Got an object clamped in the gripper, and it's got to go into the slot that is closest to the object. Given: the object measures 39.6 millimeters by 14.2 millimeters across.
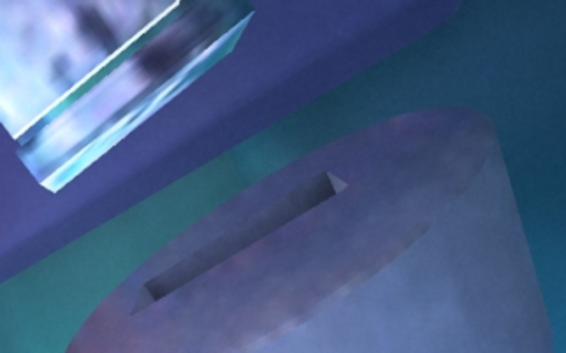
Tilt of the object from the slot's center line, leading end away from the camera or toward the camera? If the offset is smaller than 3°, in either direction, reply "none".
Toward

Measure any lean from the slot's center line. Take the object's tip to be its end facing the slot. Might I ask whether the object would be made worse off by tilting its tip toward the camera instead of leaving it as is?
Yes

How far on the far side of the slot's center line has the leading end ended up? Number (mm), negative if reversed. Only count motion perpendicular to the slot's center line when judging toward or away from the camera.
-0.6

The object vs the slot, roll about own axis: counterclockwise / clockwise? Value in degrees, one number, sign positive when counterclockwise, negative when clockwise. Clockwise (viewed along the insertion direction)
18

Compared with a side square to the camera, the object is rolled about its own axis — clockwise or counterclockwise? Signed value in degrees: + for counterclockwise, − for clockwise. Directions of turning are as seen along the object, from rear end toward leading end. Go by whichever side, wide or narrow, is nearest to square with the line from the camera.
11

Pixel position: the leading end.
(142, 111)

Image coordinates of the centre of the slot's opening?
(226, 244)

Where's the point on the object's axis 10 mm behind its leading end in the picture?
(103, 52)

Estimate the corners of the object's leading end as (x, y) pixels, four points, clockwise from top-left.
(38, 183), (256, 7), (231, 50), (54, 192)

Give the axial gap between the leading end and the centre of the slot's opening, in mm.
26.1

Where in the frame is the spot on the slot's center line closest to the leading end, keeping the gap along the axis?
(144, 110)

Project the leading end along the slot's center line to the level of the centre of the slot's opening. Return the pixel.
(225, 246)
